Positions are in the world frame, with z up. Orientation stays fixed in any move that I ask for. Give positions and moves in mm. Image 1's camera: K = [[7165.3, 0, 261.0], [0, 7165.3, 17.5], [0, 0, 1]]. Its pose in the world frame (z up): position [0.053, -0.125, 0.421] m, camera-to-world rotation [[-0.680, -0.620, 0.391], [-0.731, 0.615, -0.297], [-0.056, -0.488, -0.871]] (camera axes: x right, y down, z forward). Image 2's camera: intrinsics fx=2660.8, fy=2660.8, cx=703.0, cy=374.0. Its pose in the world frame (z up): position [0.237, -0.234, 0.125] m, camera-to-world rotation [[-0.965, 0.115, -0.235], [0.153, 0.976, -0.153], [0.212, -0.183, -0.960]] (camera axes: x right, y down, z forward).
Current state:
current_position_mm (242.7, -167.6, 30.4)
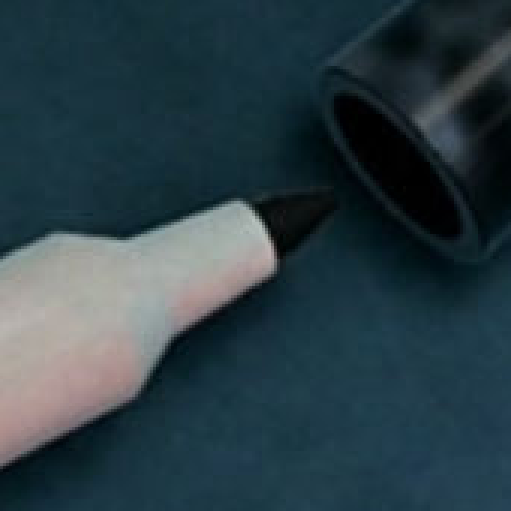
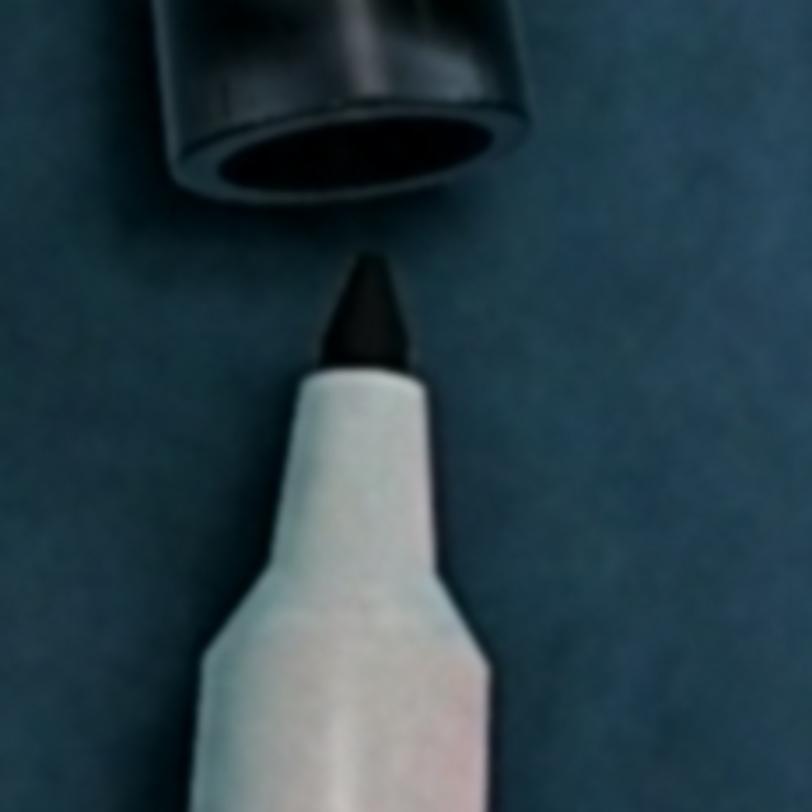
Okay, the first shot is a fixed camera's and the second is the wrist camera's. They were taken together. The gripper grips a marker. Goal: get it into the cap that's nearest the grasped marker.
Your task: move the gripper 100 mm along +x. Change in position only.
(100.0, 0.0, 0.0)
